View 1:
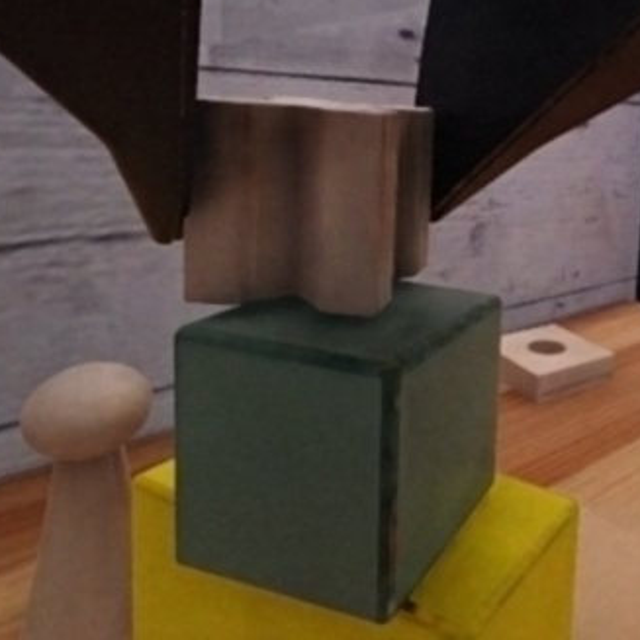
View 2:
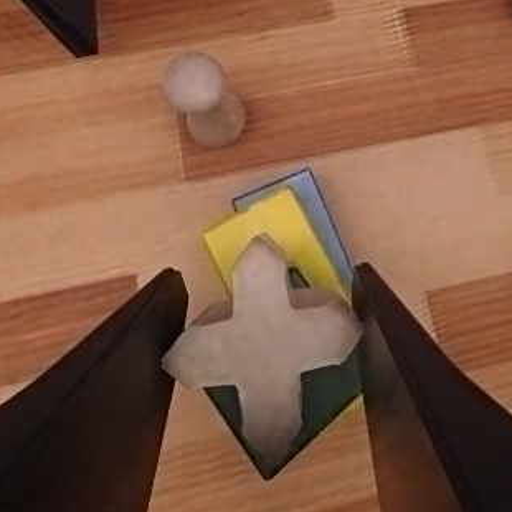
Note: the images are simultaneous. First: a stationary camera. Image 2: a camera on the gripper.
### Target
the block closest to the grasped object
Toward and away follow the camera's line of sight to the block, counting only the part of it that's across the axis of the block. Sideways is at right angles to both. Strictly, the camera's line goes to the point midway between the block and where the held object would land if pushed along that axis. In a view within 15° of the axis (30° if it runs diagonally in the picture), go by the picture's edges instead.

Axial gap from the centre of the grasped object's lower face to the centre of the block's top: 0.9 mm
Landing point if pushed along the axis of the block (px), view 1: (320, 288)
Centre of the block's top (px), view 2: (280, 369)
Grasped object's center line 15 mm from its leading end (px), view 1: (323, 176)
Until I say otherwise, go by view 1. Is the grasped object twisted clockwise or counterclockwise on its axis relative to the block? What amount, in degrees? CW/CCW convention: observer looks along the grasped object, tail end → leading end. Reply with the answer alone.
15 degrees counterclockwise
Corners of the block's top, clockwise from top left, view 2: (180, 358), (294, 263), (380, 379), (265, 487)
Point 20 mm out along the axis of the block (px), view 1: (364, 154)
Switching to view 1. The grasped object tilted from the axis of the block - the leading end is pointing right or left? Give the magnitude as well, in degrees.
0 degrees
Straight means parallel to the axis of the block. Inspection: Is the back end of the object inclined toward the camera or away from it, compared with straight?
The back end is inclined 2° toward the camera.
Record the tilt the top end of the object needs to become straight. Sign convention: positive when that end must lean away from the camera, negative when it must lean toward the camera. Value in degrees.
2°
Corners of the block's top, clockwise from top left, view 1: (168, 325), (336, 267), (506, 293), (393, 368)
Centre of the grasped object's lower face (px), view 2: (271, 316)
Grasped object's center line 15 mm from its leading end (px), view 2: (267, 331)
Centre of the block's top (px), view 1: (358, 307)
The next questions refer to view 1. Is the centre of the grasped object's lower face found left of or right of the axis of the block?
Left
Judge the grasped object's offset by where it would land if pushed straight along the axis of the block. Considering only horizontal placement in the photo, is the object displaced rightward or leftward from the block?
It's displaced leftward.
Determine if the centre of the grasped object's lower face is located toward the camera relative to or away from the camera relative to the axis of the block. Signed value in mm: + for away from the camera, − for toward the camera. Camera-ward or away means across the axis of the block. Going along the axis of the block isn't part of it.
9.3
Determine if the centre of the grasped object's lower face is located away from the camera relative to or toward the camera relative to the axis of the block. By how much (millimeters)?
9.3 mm away
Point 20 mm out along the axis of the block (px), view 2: (279, 400)
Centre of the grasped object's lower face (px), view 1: (321, 281)
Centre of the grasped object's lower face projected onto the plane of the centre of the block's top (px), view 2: (271, 315)
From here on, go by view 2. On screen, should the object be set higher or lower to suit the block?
lower
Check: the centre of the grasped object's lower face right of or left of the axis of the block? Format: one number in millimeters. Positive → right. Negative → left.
-2.2
